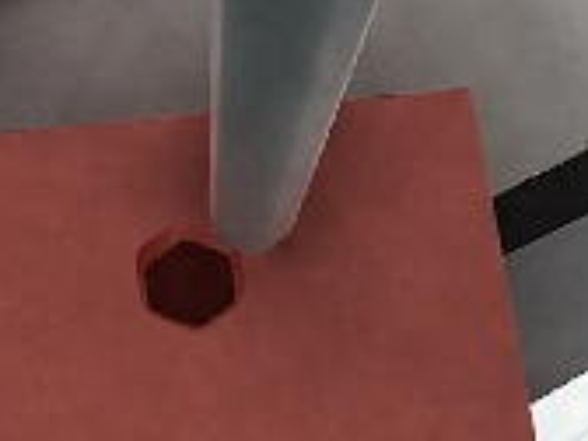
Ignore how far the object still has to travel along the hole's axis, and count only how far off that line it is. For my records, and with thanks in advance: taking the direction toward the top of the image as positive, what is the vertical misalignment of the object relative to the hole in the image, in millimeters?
+5.5 mm
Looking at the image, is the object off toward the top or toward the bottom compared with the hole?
It's off toward the top of the image.
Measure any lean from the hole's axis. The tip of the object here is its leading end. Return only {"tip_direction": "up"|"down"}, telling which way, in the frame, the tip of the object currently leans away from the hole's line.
{"tip_direction": "down"}
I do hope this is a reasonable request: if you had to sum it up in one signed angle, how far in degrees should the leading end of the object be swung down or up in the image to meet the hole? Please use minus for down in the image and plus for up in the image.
+7°
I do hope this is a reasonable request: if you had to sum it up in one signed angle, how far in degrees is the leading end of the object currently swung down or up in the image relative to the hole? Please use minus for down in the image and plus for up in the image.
-7°
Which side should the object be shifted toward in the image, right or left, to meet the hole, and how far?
Left, 5.8 mm
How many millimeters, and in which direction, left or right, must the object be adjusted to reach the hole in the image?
5.8 mm, left
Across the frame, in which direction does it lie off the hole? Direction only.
right
